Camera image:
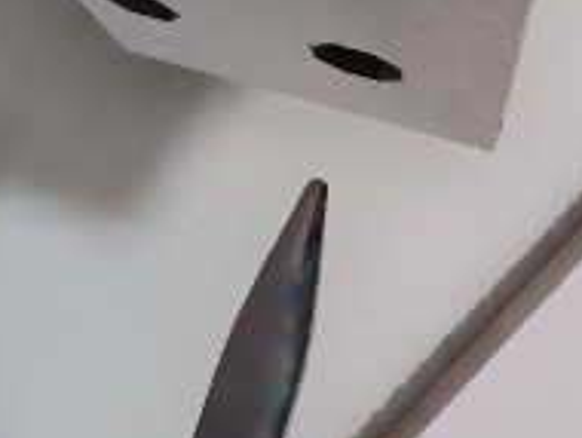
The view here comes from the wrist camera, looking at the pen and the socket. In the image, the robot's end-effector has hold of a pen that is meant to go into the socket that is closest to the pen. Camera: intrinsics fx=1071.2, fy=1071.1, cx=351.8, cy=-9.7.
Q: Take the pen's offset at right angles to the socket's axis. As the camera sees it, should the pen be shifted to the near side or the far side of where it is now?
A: the near side
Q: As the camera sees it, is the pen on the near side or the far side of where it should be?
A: the far side
